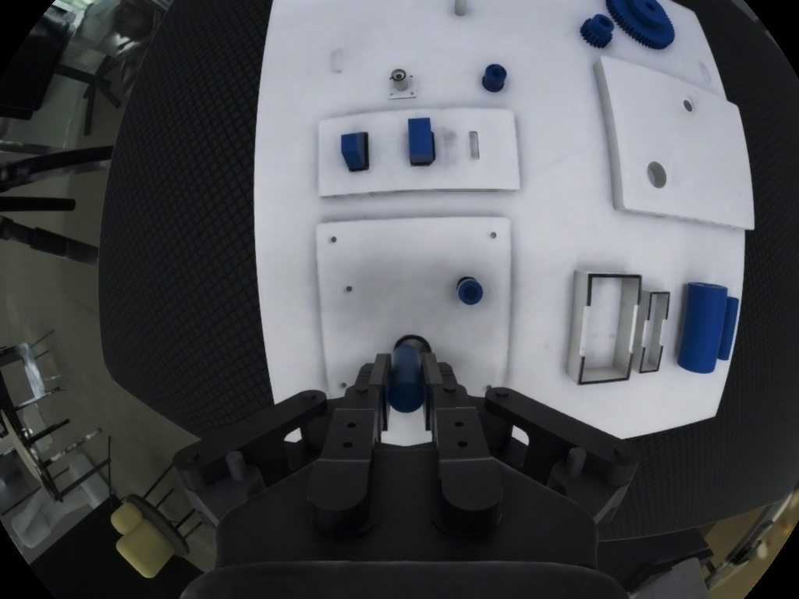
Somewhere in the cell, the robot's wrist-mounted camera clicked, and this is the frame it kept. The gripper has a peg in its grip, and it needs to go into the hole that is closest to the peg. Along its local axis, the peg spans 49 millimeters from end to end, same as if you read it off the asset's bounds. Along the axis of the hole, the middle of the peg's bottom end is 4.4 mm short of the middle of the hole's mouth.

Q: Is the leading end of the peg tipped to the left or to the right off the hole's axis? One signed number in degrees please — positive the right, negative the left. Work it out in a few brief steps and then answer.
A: Leading end at x=406, y=356
30 mm back along its center line: x=406, y=379
If it were straight, that would be at x=399, y=378
The difference has a component of 6.6 px to the right
At about 2.07 px/mm, that's 6.6 / 2.07 = 3.2 mm
Its back end leans asin(3.2 / 30) = 6° that way, so its leading end points to the left
So: -6
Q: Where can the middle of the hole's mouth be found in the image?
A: x=412, y=352
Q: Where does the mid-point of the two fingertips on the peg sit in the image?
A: x=406, y=377
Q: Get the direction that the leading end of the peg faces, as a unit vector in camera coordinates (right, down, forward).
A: [0.02, -0.19, 0.98]
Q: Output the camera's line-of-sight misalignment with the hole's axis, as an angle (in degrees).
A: 20°
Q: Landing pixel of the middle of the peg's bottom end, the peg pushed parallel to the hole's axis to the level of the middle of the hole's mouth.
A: x=406, y=354
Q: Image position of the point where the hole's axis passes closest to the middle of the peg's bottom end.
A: x=411, y=355
